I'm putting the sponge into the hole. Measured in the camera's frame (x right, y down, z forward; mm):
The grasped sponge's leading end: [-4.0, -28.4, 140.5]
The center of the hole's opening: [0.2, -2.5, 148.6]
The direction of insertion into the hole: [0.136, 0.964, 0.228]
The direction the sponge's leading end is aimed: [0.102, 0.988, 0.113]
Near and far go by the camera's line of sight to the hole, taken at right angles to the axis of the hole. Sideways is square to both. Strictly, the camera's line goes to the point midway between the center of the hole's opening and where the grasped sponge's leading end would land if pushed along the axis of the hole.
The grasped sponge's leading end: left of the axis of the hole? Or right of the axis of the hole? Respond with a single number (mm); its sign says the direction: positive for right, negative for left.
-0.5
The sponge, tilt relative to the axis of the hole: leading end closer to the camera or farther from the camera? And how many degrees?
Closer, 7°
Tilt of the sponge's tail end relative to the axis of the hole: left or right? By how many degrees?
Right, 2°
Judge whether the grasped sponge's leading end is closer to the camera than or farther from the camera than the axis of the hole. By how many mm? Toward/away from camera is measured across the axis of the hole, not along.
Closer, 1.9 mm
